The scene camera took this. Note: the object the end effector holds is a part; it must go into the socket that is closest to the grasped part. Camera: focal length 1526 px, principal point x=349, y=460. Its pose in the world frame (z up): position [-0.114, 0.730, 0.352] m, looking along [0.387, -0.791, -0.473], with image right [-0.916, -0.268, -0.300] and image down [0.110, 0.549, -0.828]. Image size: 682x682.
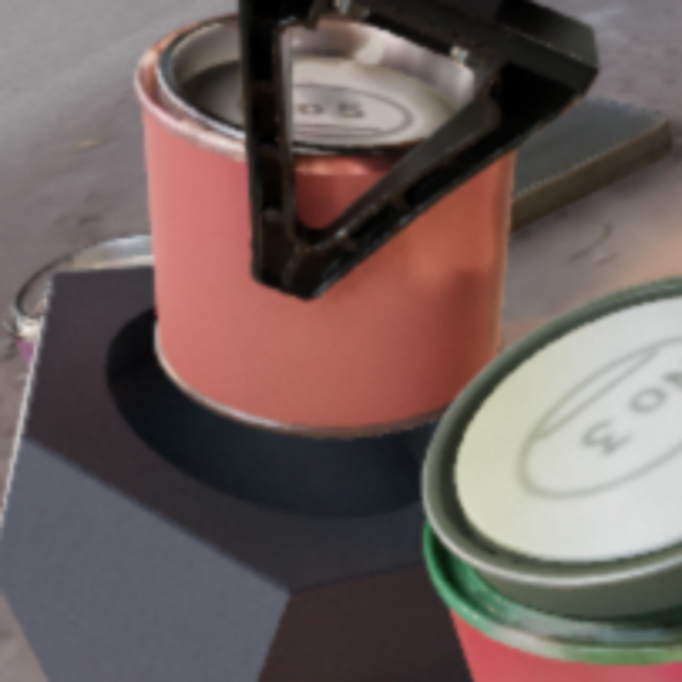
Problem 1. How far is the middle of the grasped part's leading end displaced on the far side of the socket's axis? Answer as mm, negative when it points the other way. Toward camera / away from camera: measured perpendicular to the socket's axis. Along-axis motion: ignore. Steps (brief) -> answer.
Leading end at x=329, y=338, socket at x=283, y=399
Gap along the axis ≈ 19.7 mm
Pushed straight in, it lands at x=306, y=404
Its miss has a component of 2.4 px further from the camera
Scale that way ≈ 2.32 px/mm
Offset = 2.4 / 2.32 = 1.0 mm
So: 1.0
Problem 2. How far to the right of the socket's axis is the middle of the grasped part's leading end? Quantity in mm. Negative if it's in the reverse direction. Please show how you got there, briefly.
Leading end at x=329, y=338, socket at x=283, y=399
Gap along the axis ≈ 19.7 mm
Pushed straight in, it lands at x=306, y=404
Its miss has a component of 23.0 px to the right
Scale that way ≈ 4.17 px/mm
Offset = 23.0 / 4.17 = 5.5 mm
So: 5.5
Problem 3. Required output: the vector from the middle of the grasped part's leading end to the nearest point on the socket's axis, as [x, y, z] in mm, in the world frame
[4.4, 1.6, 3.1]
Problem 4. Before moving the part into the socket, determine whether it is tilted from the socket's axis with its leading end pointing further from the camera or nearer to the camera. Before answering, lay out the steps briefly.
If it were straight, the part would be seen about 59° from end-on
It's seen about 57° from end-on
Its rear end leans 59 - 57 = 2° nearer to the camera, so its leading end points further from the camera
So: further
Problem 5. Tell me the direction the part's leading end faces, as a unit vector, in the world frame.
[0.35, -0.03, -0.94]
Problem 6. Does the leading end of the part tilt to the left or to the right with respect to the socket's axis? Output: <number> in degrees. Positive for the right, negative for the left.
15
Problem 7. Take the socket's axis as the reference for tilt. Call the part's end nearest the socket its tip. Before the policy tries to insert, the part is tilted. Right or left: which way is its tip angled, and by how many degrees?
Right, 15 degrees
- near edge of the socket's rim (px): x=246, y=503
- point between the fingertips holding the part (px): x=302, y=193
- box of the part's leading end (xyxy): [155, 254, 502, 438]
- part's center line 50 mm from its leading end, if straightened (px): x=395, y=148
